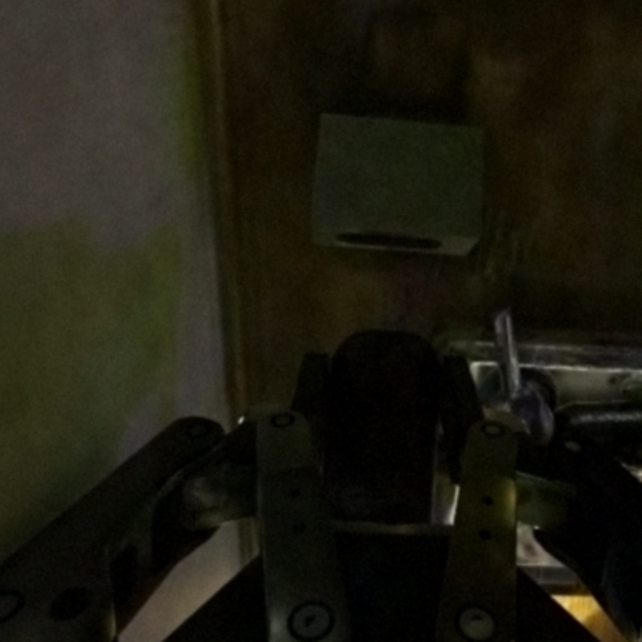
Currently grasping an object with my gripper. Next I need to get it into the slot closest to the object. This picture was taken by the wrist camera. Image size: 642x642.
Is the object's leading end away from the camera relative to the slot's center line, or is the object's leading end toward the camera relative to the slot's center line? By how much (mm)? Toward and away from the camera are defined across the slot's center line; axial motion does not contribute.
Hard to tell from this view: probably between 15 mm toward and 4 mm toward. A closer look or another angle would help.

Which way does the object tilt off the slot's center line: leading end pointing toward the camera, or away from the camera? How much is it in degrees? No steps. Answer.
toward, 12 degrees

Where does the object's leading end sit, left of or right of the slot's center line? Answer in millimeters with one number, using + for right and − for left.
+2

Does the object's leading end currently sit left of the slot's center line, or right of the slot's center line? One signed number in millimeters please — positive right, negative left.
+2

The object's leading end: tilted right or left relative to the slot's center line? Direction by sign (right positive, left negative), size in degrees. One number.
0

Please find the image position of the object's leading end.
x=388, y=329

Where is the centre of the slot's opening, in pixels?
x=388, y=241

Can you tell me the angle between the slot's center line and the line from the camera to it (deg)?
76 degrees

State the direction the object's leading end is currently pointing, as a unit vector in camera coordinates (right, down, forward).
[0.07, -0.99, 0.09]

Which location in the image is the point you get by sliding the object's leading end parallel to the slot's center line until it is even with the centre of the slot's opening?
x=394, y=236
